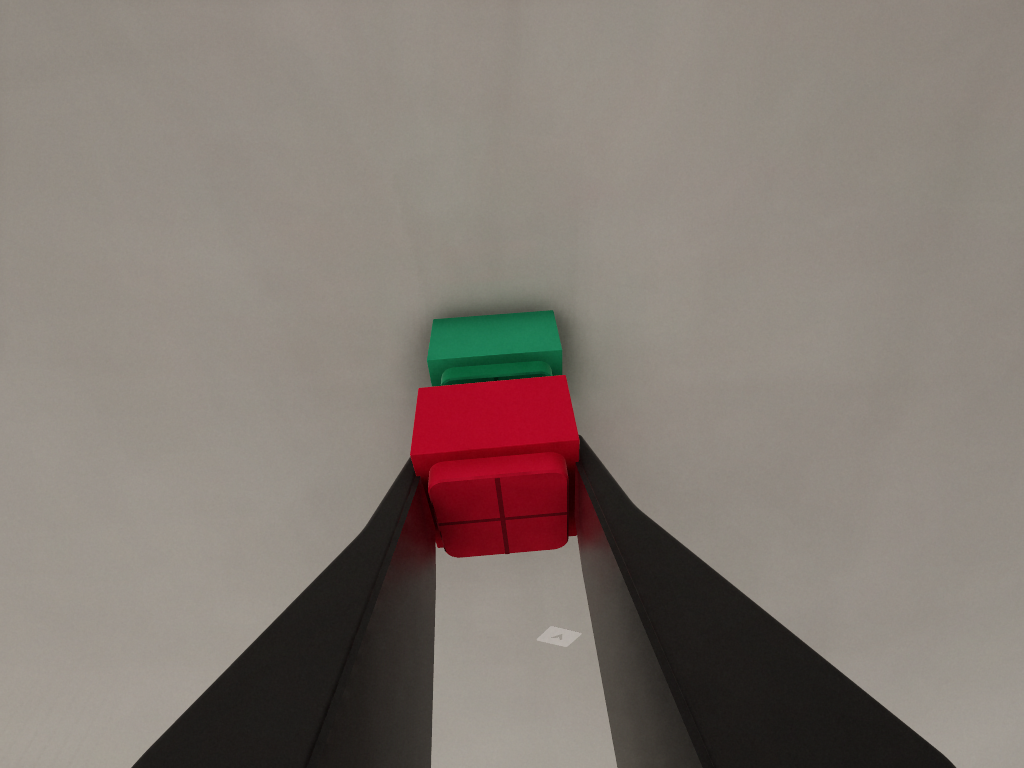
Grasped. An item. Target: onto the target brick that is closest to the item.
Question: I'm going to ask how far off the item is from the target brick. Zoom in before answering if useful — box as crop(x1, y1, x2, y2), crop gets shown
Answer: crop(360, 310, 610, 560)
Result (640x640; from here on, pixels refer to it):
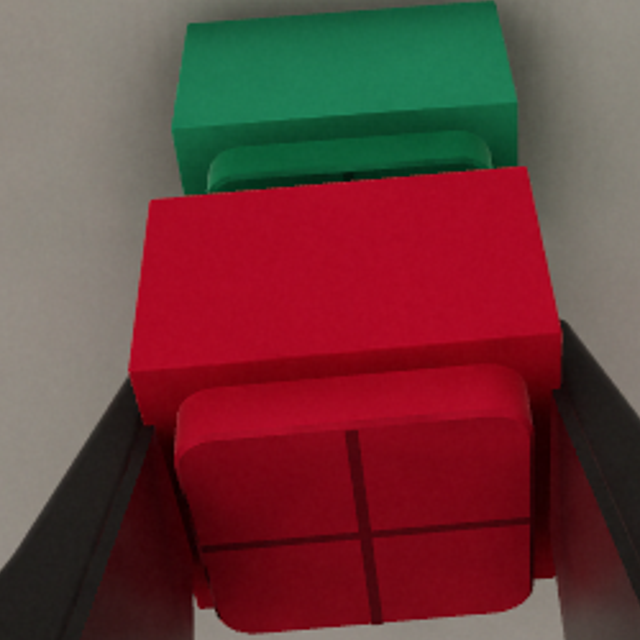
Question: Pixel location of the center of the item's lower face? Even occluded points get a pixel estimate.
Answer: (354, 313)
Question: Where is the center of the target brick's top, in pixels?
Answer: (359, 281)
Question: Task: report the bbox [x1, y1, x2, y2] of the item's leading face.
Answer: [148, 164, 527, 438]
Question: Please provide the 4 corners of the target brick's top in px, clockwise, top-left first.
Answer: (198, 178), (497, 156), (500, 370), (237, 390)
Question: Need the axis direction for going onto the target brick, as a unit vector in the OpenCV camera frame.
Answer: [-0.05, -0.60, 0.80]
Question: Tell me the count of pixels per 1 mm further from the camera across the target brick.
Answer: 8.0
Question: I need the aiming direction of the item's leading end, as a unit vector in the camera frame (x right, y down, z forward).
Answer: [-0.06, -0.65, 0.76]
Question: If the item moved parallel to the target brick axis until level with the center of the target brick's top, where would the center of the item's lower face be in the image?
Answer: (352, 273)
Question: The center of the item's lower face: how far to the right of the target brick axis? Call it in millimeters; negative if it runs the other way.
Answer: -0.6
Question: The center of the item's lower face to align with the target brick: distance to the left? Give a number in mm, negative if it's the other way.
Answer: -0.6
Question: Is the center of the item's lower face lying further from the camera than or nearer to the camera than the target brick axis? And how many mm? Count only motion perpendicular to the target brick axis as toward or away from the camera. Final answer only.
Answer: nearer, 0.9 mm
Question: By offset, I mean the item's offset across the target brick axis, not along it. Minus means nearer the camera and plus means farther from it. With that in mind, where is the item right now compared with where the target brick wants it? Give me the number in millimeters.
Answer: -0.9 mm
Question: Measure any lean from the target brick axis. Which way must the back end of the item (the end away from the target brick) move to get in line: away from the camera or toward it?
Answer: Toward it
